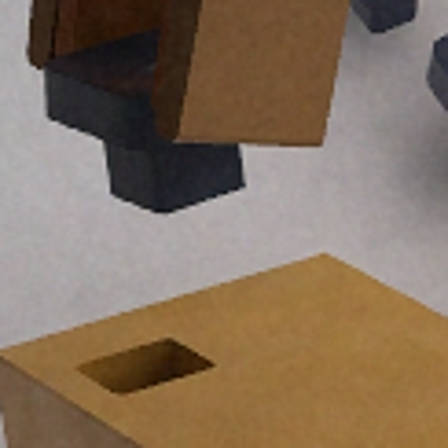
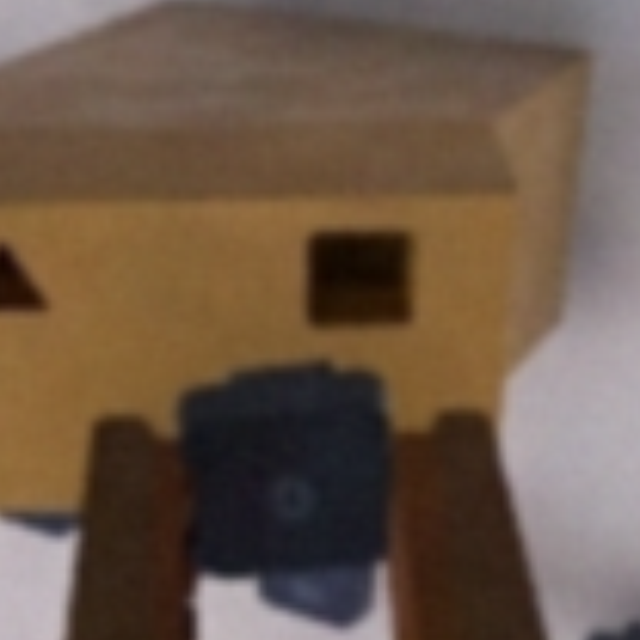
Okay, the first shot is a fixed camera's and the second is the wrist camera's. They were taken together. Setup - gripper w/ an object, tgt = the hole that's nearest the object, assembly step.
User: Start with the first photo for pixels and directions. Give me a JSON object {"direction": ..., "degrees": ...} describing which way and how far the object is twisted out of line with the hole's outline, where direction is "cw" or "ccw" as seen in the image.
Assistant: {"direction": "ccw", "degrees": 6}
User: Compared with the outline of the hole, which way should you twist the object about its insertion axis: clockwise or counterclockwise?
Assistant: Twist it clockwise.
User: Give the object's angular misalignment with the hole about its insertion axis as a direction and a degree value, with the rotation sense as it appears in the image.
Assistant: anticlockwise 6 deg
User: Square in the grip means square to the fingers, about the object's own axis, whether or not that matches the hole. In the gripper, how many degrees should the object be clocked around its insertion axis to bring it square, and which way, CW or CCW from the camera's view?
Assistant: 7° CW
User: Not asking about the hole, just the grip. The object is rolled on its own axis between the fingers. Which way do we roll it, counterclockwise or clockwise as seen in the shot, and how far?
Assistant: Clockwise, 7°
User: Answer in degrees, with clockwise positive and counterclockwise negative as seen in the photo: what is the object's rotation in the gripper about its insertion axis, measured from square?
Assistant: -7°
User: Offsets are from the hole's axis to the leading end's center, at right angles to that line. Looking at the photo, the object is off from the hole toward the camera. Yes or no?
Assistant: Yes
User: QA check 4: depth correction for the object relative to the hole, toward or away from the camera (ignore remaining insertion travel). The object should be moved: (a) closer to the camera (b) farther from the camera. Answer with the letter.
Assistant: b
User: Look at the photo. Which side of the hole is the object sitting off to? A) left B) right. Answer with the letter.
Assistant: B
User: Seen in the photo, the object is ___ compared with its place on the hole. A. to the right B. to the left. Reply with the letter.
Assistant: A
